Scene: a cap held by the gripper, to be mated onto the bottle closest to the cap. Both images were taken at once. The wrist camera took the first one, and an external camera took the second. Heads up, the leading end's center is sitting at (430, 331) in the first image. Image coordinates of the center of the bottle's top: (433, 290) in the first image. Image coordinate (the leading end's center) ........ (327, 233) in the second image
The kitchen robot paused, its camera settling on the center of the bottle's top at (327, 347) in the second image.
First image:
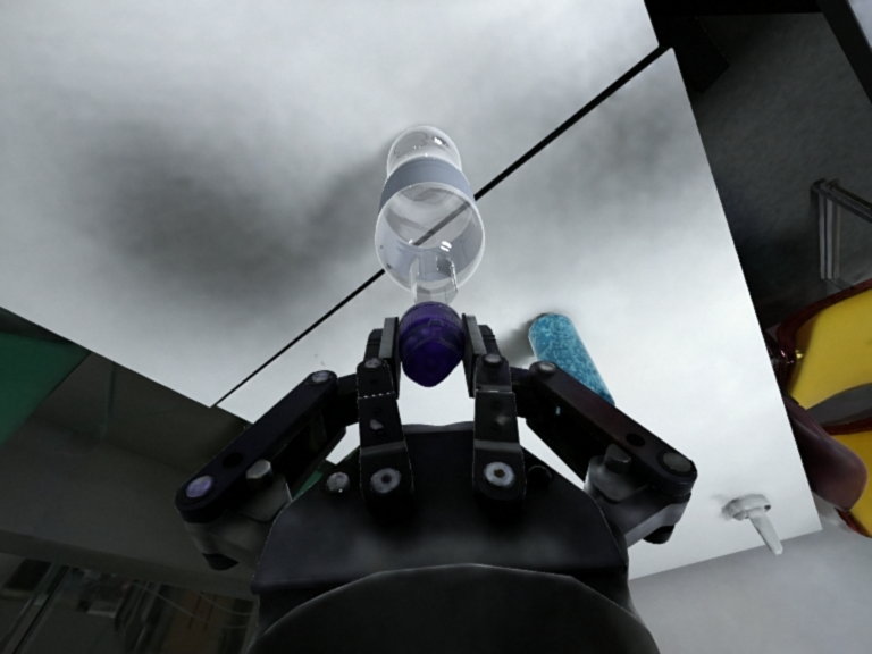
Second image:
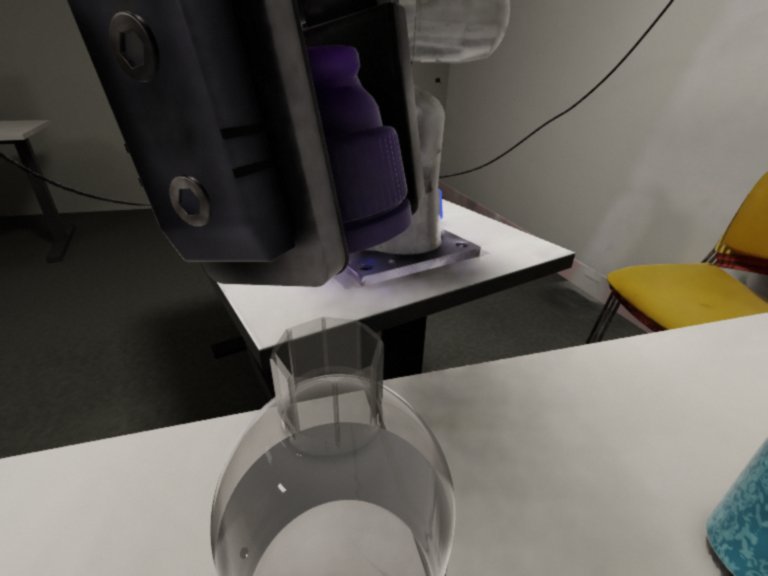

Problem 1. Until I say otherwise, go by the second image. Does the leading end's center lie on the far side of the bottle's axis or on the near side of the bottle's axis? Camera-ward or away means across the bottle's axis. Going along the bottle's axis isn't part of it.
Near side

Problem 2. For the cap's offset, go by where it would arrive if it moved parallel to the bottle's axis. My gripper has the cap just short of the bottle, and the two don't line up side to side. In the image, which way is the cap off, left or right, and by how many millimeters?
Right, 1.3 mm

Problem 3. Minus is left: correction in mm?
-1.3 mm

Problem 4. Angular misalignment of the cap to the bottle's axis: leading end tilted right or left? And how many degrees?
10° right

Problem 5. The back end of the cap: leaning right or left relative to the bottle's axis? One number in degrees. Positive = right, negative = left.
-10

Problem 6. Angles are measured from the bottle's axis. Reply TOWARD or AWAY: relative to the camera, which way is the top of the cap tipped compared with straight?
AWAY

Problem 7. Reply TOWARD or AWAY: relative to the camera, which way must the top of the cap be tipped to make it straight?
TOWARD
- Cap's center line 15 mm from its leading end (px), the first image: (431, 347)
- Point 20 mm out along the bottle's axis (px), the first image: (435, 313)
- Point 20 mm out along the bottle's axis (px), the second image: (323, 271)
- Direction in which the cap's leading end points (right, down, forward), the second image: [0.16, 0.90, 0.41]
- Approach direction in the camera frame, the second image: [-0.03, 0.88, 0.48]
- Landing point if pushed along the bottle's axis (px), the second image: (333, 357)
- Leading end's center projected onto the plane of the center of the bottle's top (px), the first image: (428, 295)

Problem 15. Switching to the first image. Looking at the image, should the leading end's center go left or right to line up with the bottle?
Right

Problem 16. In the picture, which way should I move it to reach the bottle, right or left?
right

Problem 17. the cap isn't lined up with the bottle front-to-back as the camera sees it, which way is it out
back, away from the camera

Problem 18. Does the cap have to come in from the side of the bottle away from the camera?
Yes
